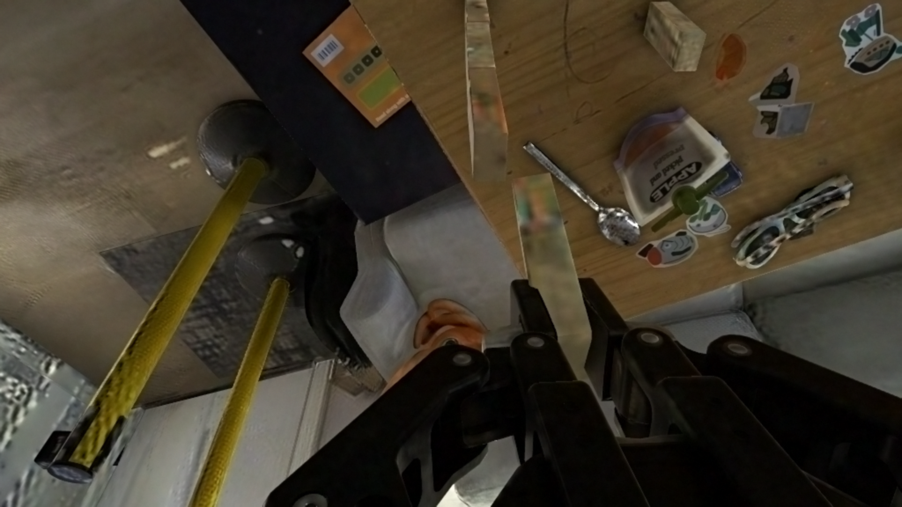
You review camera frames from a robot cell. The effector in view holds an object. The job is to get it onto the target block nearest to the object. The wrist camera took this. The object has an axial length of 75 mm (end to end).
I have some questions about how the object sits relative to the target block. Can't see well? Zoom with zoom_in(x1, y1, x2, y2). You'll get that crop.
zoom_in(390, 90, 690, 390)
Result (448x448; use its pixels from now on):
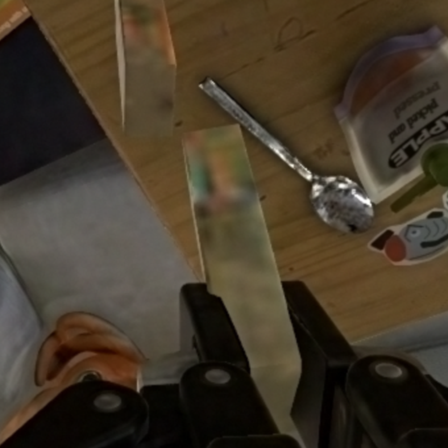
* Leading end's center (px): (213, 164)
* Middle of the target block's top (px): (149, 102)
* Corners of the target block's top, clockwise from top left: (124, 64), (177, 63), (172, 137), (123, 138)
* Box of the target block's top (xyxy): [123, 63, 177, 138]
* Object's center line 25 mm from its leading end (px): (227, 228)
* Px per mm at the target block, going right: 3.4
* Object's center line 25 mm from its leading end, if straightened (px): (226, 223)
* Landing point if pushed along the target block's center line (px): (200, 102)
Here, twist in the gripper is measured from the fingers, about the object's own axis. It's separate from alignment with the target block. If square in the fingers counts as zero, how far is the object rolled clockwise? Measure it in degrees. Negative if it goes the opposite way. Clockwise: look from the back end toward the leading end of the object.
-11
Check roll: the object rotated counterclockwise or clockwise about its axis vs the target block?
Counterclockwise
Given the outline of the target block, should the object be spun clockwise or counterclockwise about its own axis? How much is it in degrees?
10 deg clockwise
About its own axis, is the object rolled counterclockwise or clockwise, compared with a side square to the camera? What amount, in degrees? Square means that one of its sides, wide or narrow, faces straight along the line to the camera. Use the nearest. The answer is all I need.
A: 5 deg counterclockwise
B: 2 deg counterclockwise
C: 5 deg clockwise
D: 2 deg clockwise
C
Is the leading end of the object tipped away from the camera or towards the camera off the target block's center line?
Towards
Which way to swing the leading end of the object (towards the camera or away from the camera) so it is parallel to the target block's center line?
Away
